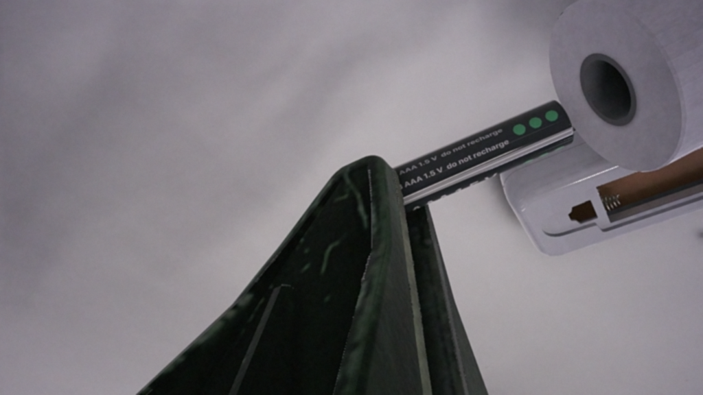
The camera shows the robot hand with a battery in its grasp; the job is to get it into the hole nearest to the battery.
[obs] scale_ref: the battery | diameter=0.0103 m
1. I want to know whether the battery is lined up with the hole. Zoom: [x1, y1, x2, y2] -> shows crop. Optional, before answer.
[363, 0, 703, 340]
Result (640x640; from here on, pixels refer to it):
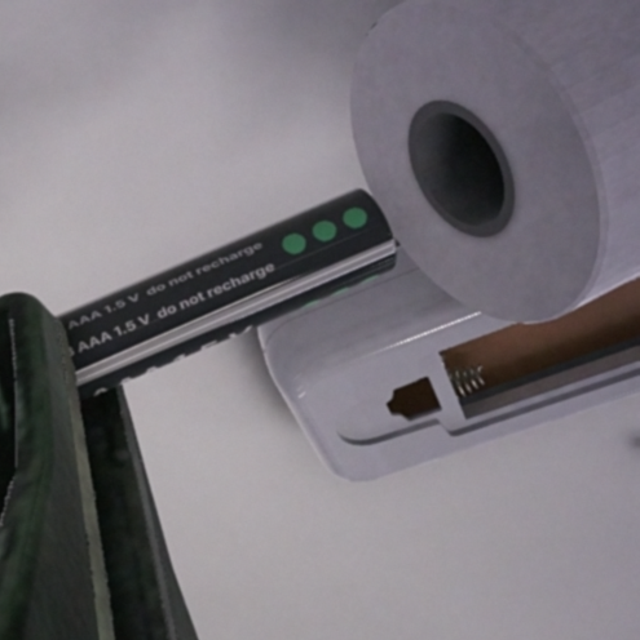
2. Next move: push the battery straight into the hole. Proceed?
No. Tilt the battery's rear end 4° toward the bottom of the picture and 10° nearer to the camera, pivoting on its leading end. Move the battery 1.6 mm toward the top of the picture and 2.2 mm further from the camera. Then push it straight in.
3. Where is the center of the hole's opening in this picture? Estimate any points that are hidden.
(458, 170)
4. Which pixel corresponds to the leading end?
(376, 227)
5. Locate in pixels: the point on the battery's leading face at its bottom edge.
(395, 269)
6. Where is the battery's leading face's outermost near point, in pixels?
(391, 219)
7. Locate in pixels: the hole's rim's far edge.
(426, 186)
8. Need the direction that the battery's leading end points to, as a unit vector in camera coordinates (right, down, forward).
[0.92, -0.39, -0.08]
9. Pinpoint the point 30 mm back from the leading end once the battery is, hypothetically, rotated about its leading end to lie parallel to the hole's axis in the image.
(144, 345)
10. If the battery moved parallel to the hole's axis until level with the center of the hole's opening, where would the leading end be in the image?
(475, 177)
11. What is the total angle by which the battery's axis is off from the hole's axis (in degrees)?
10°
